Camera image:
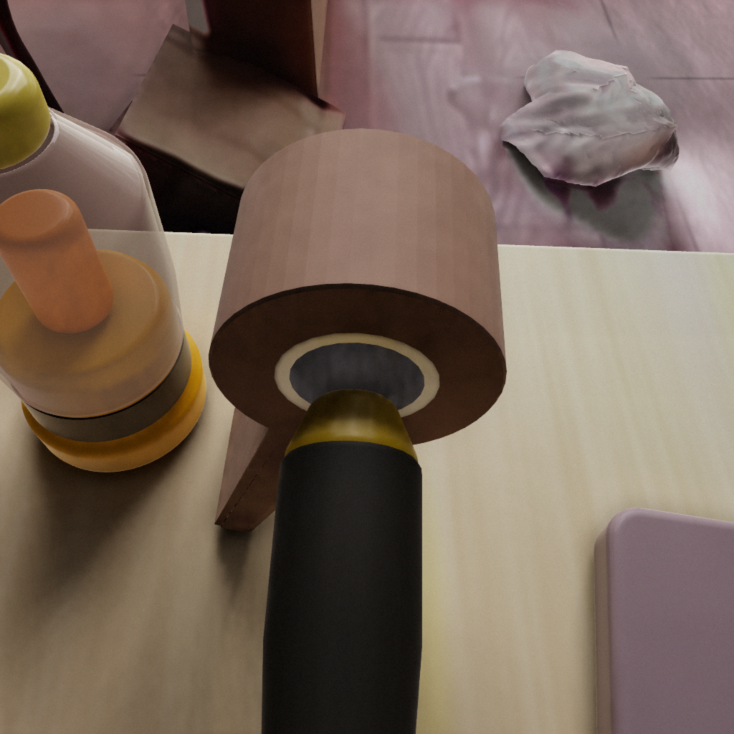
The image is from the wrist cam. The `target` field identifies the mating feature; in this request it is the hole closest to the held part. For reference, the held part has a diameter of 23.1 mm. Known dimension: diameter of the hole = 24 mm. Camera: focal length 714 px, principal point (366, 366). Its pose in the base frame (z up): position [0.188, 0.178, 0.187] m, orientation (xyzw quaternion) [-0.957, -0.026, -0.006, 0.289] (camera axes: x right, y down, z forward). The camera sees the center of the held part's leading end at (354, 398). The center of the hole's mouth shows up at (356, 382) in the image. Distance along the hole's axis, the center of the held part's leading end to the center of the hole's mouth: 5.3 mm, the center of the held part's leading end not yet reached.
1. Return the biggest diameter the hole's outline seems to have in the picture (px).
136
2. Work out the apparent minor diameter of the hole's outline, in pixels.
73
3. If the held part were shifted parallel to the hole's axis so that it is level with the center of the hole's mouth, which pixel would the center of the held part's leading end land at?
(355, 373)
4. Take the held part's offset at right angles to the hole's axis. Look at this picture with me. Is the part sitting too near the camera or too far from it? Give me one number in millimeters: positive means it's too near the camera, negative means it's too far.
+2.9 mm
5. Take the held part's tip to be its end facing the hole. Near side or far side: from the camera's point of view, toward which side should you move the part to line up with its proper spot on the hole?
Far side
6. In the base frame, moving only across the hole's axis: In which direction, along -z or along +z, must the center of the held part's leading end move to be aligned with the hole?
-z
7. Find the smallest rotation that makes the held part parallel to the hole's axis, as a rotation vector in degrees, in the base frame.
[-7, 0, -1]
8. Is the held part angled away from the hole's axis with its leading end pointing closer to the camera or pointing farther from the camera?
Closer
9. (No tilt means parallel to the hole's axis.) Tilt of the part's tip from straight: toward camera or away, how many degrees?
Toward, 7°
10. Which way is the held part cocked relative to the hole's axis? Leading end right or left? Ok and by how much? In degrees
1° left
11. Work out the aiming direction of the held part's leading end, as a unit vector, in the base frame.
[-0.01, 0.99, 0.11]
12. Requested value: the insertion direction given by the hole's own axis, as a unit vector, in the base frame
[0.00, 1.00, 0.00]
